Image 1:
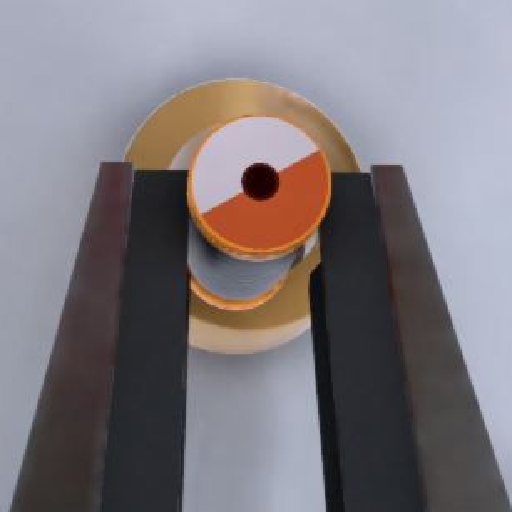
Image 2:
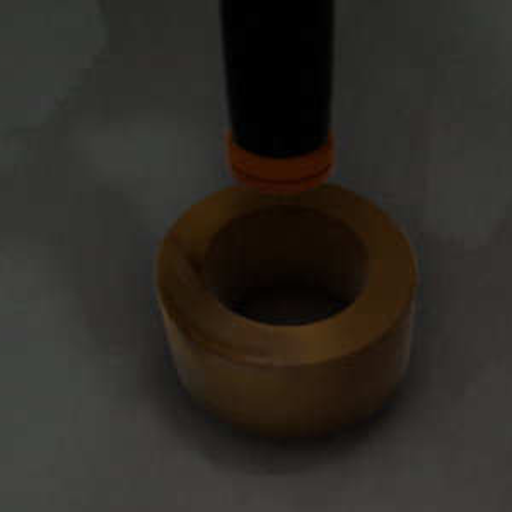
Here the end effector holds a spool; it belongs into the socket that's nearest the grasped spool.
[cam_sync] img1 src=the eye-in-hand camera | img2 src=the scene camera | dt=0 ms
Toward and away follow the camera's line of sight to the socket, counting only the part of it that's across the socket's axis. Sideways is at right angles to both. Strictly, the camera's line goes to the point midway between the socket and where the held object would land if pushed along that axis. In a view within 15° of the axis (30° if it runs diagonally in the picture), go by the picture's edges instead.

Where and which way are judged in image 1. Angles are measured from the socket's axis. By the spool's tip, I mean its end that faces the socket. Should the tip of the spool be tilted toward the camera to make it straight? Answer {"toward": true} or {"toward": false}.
{"toward": true}

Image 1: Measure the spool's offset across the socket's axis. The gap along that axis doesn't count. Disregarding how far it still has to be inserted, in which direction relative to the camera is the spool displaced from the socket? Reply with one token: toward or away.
toward

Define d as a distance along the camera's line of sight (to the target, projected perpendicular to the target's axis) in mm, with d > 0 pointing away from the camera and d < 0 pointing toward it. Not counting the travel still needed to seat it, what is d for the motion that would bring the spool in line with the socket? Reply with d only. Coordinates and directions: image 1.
12.4

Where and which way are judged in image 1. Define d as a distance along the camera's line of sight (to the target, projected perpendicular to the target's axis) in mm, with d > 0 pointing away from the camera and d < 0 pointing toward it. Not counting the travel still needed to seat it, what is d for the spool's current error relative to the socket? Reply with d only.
-12.4
